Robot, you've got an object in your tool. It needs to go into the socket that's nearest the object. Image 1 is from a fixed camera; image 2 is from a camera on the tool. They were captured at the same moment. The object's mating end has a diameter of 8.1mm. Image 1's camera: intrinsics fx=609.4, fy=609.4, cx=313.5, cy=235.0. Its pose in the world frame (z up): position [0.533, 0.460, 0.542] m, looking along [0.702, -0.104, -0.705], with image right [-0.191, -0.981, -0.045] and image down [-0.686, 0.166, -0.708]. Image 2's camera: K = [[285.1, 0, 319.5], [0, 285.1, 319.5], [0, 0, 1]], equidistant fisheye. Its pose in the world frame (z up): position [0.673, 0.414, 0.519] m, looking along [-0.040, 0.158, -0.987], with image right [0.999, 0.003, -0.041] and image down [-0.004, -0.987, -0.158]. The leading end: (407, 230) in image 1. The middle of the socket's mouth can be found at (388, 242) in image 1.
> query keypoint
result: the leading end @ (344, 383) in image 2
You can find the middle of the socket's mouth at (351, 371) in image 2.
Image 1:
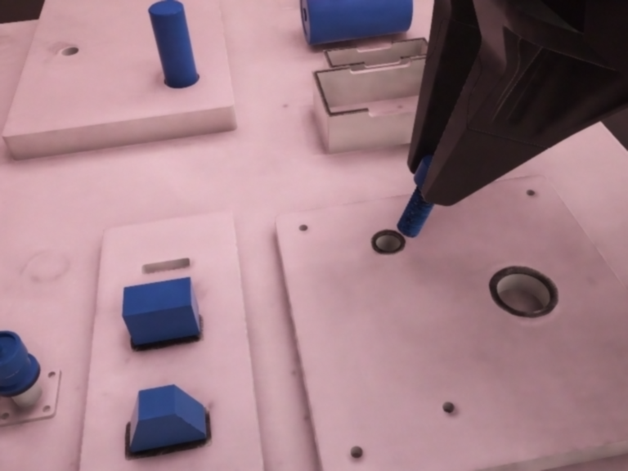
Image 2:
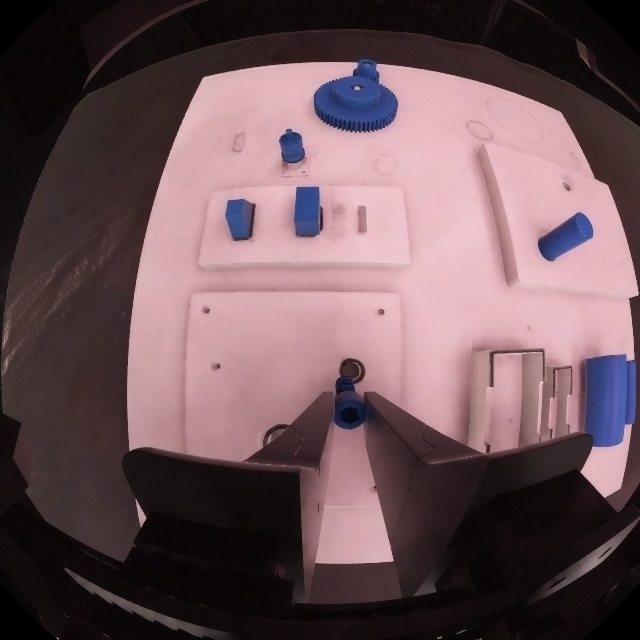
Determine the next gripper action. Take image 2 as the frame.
Swing the object's tail end 20.9° up in the image, pivoting on its leading end. Move the object 4 mm right and 5 mm up in the image. Then push it straight in.

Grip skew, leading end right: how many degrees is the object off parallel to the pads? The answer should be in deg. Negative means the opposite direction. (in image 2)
0.0

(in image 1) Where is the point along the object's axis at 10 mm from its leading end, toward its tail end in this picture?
(418, 208)

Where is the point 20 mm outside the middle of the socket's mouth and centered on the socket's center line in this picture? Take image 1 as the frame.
(390, 201)

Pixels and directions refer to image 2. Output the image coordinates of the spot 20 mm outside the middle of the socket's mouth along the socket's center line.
(355, 372)

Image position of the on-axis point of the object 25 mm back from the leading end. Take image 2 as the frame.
(349, 411)

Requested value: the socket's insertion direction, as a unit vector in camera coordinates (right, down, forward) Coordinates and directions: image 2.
[0.04, 0.16, 0.99]

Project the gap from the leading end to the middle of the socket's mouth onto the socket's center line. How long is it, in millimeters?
9 mm

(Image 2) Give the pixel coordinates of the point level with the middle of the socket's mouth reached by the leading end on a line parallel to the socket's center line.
(343, 382)

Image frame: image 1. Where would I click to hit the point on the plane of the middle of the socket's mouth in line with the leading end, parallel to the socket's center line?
(405, 247)

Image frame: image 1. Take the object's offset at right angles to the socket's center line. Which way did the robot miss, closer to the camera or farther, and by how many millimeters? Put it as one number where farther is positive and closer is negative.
-2 mm

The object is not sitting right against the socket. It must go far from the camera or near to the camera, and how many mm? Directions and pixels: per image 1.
Far from the camera, by 2 mm.
